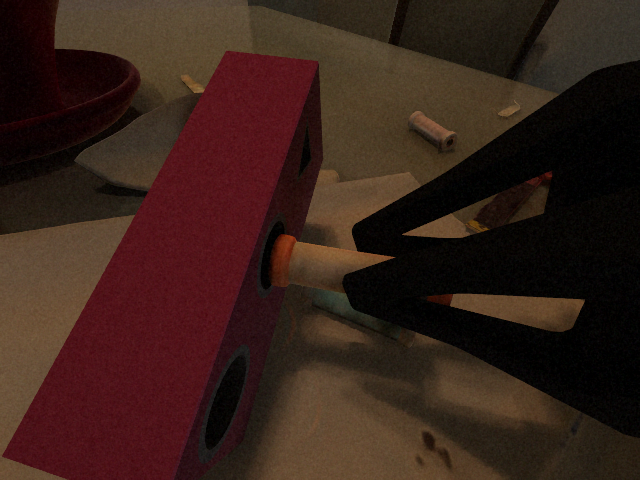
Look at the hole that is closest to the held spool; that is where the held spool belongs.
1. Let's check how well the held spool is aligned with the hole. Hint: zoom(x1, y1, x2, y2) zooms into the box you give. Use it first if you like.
zoom(220, 160, 370, 310)
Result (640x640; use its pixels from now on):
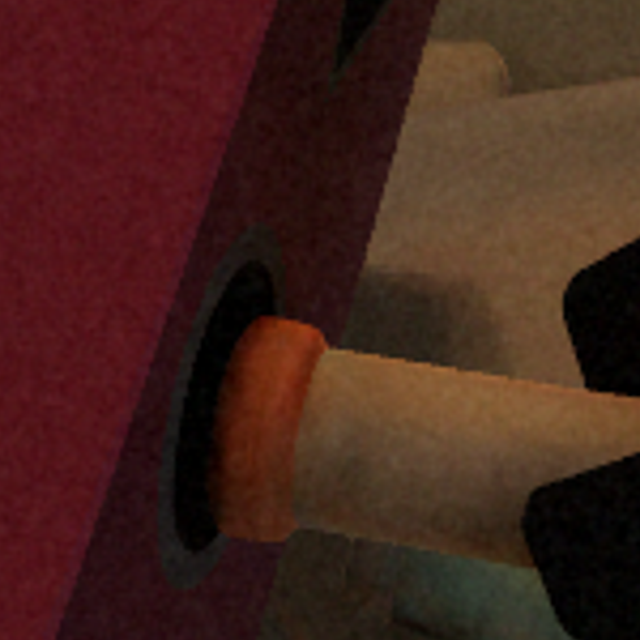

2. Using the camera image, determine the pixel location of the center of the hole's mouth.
[229, 406]

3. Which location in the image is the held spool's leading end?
[237, 423]

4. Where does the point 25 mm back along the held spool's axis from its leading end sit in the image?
[534, 472]

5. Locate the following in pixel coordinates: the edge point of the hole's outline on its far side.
[264, 414]

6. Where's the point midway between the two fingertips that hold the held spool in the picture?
[561, 453]

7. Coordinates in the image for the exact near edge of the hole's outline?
[184, 395]

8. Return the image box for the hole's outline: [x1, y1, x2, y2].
[173, 260, 275, 552]

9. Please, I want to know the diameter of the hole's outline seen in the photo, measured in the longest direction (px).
299 px

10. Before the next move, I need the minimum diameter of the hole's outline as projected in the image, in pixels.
81 px

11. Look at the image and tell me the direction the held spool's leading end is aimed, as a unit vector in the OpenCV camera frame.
[-0.98, -0.15, 0.13]

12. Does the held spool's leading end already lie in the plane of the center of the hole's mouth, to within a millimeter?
yes

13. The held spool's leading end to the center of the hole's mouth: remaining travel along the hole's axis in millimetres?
1 mm

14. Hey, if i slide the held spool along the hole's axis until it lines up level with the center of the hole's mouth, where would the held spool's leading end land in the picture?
[231, 422]

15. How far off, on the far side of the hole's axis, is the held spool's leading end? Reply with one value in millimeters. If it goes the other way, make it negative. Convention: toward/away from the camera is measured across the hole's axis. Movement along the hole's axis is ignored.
2

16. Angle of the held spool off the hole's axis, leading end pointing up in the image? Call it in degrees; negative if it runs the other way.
-2.4

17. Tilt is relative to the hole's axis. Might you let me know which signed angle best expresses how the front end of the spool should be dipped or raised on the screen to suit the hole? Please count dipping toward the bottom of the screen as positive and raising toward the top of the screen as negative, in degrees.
-2.4°
